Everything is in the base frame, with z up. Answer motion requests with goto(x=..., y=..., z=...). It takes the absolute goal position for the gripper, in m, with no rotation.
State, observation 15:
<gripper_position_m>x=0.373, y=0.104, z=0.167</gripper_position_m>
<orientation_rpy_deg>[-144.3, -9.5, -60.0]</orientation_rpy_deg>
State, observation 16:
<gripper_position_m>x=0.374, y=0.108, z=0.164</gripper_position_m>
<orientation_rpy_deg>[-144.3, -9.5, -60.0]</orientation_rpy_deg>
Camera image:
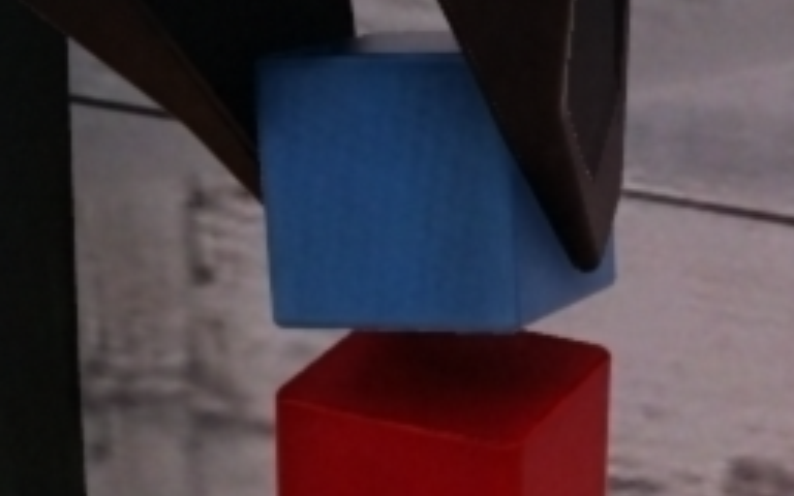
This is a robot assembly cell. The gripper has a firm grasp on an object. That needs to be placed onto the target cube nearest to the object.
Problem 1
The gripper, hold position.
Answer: goto(x=0.374, y=0.108, z=0.164)
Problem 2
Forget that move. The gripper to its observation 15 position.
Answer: goto(x=0.373, y=0.104, z=0.167)
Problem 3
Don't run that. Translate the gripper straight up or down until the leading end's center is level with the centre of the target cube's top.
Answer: goto(x=0.374, y=0.108, z=0.157)
